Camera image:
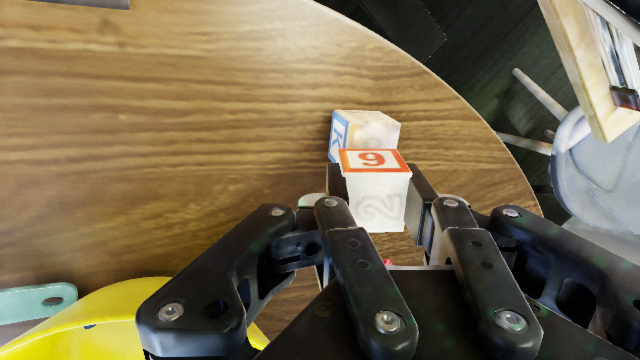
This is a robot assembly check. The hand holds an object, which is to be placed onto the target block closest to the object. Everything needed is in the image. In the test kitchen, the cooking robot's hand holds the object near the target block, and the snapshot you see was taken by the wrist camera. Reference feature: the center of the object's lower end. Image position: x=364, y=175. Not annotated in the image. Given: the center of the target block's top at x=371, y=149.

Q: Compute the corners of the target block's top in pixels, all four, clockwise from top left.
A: x=348, y=121, x=402, y=123, x=392, y=175, x=341, y=175

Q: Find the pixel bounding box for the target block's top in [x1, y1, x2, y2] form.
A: [341, 121, 402, 175]

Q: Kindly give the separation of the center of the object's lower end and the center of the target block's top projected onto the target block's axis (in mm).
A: 6.5 mm

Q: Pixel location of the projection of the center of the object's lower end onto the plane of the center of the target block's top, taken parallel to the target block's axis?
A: x=360, y=170

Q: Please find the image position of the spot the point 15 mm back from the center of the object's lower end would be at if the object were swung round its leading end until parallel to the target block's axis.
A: x=374, y=188

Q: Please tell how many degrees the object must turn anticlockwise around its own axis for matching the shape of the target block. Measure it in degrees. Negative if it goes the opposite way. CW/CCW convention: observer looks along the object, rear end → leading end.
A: -4

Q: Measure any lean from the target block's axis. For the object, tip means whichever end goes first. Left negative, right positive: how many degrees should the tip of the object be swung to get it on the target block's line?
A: -11°

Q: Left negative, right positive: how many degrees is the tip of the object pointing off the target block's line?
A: 11°

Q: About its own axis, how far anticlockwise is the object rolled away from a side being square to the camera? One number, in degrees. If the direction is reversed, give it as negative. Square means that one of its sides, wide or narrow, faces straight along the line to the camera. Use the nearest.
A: -22

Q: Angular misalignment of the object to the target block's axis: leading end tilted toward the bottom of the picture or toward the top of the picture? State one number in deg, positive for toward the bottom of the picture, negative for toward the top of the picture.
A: -1

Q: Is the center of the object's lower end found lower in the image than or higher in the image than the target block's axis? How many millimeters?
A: Lower, 11.2 mm

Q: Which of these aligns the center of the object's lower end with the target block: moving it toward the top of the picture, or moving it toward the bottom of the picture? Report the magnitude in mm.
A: Up, 11.2 mm
